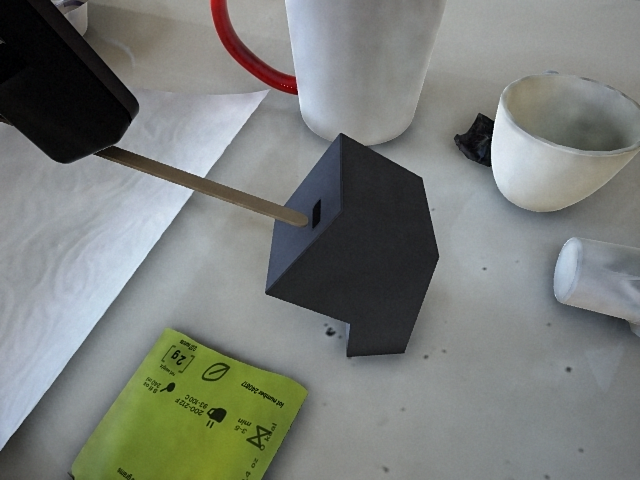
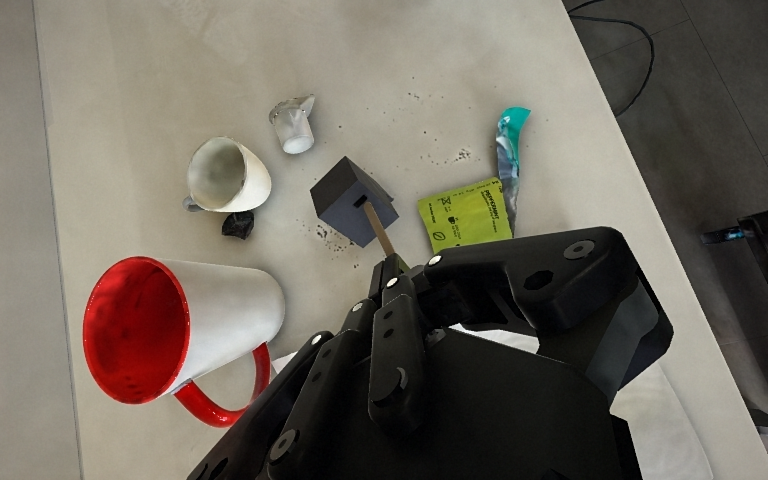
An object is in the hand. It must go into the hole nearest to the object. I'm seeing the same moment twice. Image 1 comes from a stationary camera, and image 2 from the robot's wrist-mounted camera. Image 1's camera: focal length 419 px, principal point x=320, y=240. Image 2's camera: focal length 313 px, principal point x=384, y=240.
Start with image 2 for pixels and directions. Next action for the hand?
Swing the object's rear end 10° toward the camera, pivoting on its leading end. Turn it 8° clockwise, as seen from its rear end. Move the object 2 mm left and 2 mm toward the camera. Then push it straight in.
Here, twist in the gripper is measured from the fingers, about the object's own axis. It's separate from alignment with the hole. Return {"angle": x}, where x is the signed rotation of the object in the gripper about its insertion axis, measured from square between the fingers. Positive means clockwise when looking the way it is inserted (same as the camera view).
{"angle": -11}
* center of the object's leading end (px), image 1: x=307, y=222
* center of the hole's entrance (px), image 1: x=316, y=214
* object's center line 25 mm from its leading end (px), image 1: x=222, y=191
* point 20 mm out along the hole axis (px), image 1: x=252, y=184
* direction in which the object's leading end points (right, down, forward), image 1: [0.92, 0.32, 0.22]
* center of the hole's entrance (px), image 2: x=360, y=201
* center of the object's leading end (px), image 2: x=365, y=203
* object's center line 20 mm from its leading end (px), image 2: x=376, y=226
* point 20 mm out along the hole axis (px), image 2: x=369, y=220
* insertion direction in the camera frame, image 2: [-0.32, -0.63, 0.71]
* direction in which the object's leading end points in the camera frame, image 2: [-0.36, -0.74, 0.57]
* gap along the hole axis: 1 mm
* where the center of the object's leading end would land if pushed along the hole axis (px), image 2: x=365, y=202
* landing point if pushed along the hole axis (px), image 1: x=311, y=224
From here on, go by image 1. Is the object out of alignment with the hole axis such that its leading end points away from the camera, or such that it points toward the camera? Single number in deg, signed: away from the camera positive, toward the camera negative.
-9
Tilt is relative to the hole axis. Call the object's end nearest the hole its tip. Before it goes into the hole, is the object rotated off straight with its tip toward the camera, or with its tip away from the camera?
It's rotated with its tip toward the camera.
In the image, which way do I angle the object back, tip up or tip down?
Tip down
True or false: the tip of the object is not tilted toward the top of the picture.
False
